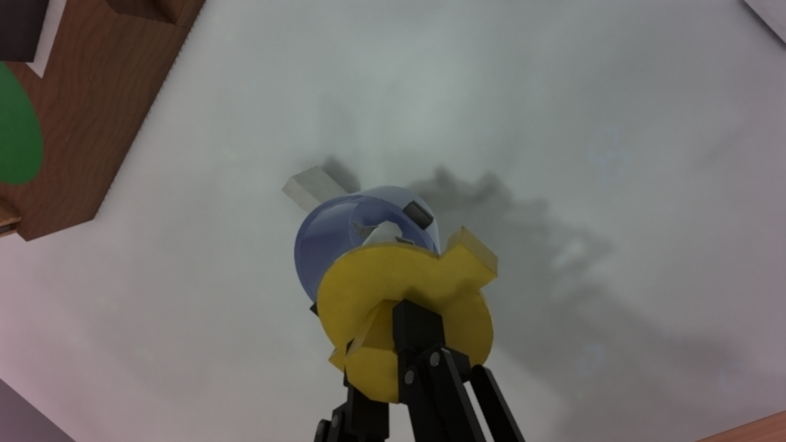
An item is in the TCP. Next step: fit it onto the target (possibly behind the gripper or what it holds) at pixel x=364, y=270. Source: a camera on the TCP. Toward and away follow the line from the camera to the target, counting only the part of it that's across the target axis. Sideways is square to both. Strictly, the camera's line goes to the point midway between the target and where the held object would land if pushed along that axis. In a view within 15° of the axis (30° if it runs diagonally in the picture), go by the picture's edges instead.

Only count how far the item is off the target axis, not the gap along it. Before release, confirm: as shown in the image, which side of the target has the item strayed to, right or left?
Right

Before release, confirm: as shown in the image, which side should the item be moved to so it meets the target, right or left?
Left

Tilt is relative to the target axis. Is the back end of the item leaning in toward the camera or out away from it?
away

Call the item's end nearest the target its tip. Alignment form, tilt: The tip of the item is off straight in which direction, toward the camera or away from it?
The tip is off straight by 5° toward the camera.

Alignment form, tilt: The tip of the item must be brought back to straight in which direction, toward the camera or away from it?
The tip must be brought back 5° away from the camera.
